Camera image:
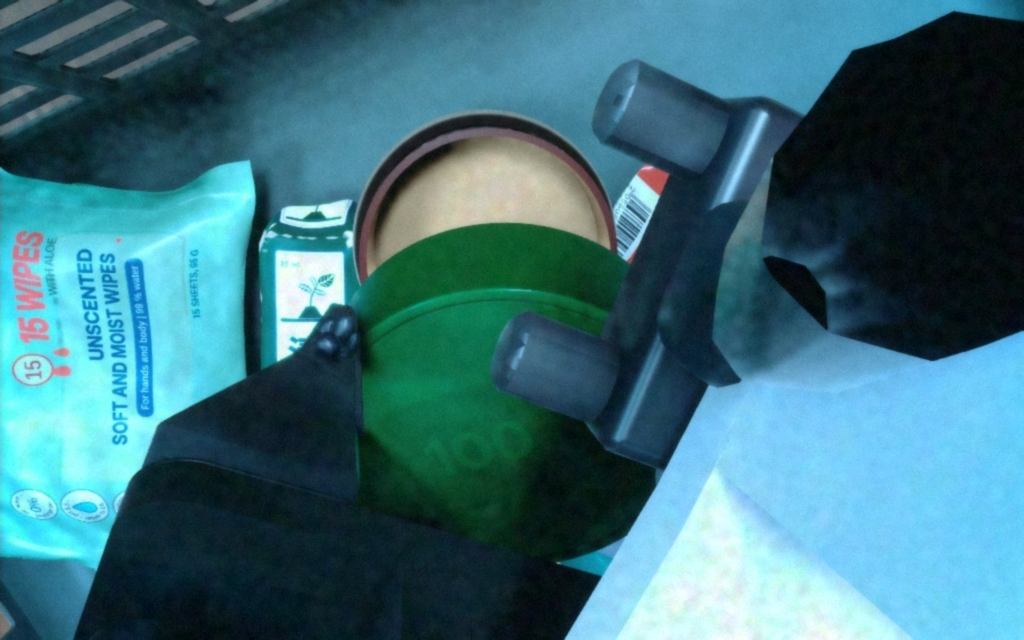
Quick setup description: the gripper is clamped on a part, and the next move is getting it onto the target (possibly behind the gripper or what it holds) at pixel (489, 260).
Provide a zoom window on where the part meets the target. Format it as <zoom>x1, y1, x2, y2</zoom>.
<zoom>200, 10, 830, 640</zoom>
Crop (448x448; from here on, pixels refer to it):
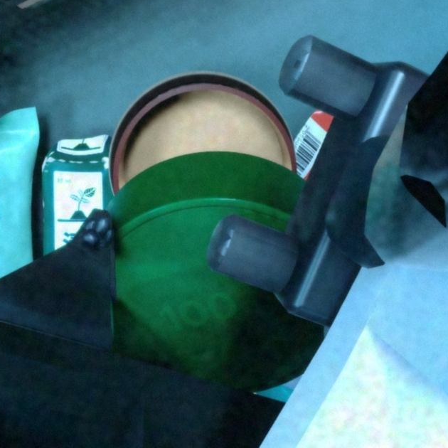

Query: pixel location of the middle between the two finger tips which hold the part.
(220, 269)

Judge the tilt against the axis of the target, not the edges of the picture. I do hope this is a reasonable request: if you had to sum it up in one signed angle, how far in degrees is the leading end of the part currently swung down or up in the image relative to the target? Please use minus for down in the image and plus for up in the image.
+22°

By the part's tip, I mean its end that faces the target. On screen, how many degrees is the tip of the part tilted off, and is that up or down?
22°, up

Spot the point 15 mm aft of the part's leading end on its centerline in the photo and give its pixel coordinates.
(217, 294)

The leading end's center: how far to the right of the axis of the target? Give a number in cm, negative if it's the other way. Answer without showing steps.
0.21

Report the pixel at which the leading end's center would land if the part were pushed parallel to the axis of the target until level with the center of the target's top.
(212, 228)

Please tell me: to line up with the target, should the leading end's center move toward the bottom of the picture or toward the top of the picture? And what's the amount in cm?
1.67 cm up

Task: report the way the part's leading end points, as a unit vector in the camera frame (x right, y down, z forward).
[0.02, -0.58, 0.82]

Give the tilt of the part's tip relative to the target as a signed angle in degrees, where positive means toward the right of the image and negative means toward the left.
+4°

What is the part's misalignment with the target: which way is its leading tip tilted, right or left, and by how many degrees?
Right, 4 degrees

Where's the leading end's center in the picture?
(218, 258)
